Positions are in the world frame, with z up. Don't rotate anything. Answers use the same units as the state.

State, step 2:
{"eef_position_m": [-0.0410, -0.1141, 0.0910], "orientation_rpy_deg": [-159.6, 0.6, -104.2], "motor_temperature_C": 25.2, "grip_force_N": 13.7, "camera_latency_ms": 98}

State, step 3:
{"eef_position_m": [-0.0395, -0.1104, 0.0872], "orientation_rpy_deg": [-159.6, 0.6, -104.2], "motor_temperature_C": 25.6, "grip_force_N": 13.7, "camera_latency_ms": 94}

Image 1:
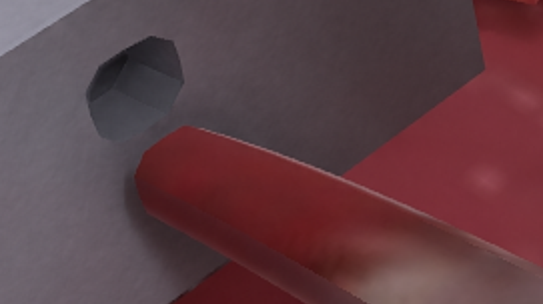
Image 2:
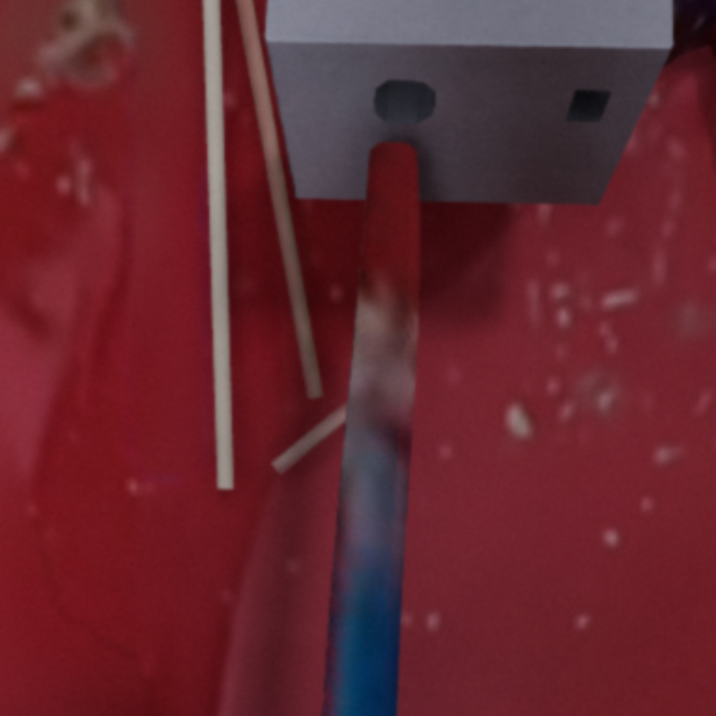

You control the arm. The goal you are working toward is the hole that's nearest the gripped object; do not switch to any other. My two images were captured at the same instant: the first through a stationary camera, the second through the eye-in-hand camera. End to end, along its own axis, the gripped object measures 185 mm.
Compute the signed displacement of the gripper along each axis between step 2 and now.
[0.0015, 0.0037, -0.0038]
